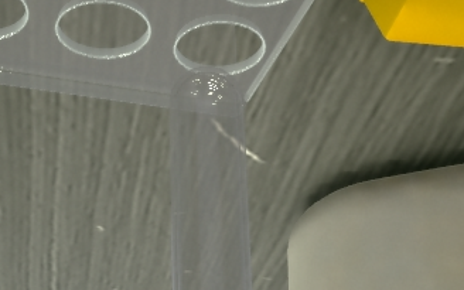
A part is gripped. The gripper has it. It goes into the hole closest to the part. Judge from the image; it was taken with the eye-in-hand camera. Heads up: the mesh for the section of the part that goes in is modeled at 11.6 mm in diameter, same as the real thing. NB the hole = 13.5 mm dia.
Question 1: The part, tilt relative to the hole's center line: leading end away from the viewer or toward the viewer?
Toward

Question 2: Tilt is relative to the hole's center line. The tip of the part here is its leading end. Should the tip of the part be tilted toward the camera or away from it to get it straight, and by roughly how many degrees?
Away from the camera, 10°

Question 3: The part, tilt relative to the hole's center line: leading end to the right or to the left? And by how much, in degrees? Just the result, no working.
0°

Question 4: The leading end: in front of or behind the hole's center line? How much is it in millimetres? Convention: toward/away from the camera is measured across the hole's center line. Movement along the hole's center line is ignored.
Behind, 0.1 mm
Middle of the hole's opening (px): (219, 50)
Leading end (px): (205, 69)
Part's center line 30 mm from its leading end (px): (211, 256)
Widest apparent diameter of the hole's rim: 86 px
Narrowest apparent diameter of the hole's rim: 50 px
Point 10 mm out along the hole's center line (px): (222, 104)
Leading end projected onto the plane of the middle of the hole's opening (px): (204, 51)
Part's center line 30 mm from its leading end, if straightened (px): (211, 244)
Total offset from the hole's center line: 2.3 mm
